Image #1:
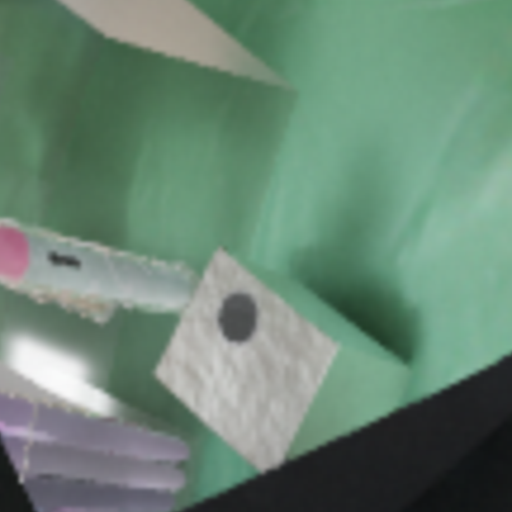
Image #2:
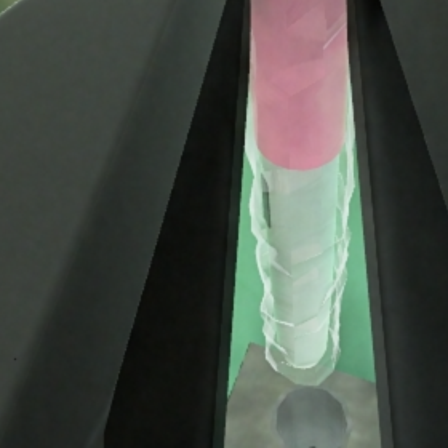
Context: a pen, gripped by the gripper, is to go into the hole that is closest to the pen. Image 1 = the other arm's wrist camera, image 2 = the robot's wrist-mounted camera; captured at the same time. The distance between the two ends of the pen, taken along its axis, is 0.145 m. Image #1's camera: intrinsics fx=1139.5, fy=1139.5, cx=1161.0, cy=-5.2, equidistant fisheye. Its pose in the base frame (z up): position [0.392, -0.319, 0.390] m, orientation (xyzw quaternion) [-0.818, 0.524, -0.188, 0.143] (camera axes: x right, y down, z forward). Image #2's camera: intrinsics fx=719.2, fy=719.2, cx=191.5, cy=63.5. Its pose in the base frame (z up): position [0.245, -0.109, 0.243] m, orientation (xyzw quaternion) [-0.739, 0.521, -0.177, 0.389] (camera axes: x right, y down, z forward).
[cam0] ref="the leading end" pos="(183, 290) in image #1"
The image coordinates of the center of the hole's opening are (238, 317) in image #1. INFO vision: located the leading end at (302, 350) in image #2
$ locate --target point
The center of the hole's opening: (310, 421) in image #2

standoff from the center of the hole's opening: 31.9 mm
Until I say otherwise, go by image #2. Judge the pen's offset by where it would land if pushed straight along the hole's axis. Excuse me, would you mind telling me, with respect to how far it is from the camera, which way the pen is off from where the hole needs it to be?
Too far from the camera
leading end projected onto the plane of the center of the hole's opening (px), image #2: (308, 413)
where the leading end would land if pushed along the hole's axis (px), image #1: (238, 312)
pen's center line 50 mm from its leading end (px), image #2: (301, 237)
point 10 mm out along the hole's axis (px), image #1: (221, 311)
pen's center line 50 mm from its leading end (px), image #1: (84, 270)
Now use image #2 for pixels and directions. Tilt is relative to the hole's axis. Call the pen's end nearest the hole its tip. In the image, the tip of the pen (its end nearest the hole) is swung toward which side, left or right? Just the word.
left
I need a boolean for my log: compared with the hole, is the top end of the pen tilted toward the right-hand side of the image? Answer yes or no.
yes
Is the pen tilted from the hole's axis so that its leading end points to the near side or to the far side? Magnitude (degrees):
far side, 7°
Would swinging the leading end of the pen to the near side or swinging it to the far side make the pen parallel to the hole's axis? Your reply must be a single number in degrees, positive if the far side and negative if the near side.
-7
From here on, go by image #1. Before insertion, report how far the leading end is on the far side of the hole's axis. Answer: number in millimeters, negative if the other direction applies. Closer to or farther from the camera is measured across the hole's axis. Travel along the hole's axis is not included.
0.6
